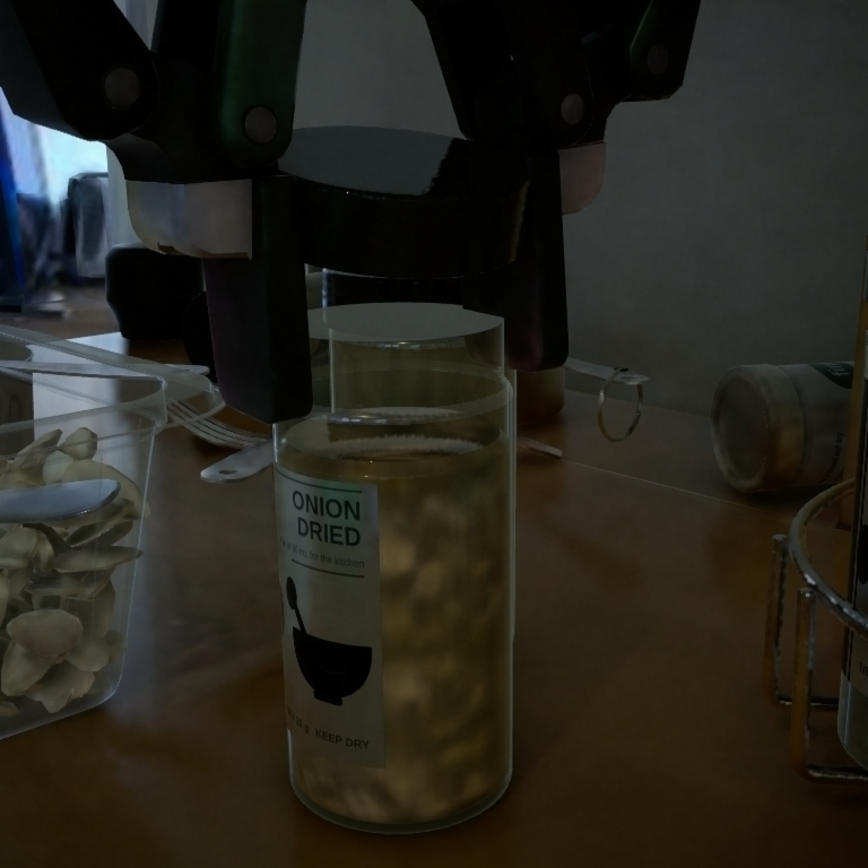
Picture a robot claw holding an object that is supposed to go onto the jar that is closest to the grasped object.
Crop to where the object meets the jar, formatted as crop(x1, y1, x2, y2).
crop(250, 0, 740, 490)
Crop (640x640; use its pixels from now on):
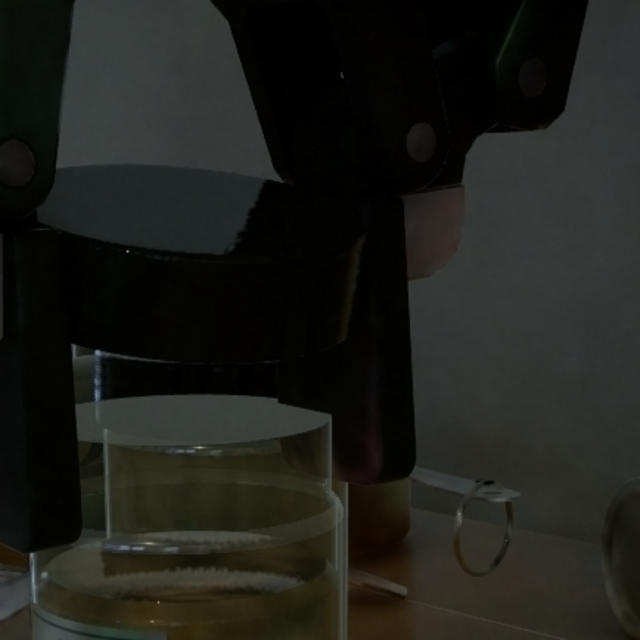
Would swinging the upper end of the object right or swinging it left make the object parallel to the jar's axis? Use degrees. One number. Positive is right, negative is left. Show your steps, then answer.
Lower end at (176, 304)
10 mm back along its center line: (183, 225)
If it were straight, that would be at (175, 222)
The difference has a component of 7.9 px right
At about 8.18 px/mm, that's 7.9 / 8.18 = 1.0 mm
Its upper end leans asin(1.0 / 10) = 6° that way, so its lower end points left
Answer: -6
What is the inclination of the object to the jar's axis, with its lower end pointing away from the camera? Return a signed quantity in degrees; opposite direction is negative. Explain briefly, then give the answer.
If it were straight, the object would be seen about 85° from end-on
It's seen about 73° from end-on
Its upper end leans 85 - 73 = 12° towards the camera, so its lower end points away from the camera
Answer: +12
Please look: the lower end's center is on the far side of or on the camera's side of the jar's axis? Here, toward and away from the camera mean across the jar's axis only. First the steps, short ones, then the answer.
Lower end at (176, 304), jar at (183, 416)
Gap along the axis ≈ 15.6 mm
Pushed straight on, it lands at (179, 429)
Its miss has a component of 12.6 px towards the camera
Scale that way ≈ 1.28 px/mm
Offset = 12.6 / 1.28 = 9.8 mm
Answer: camera's side
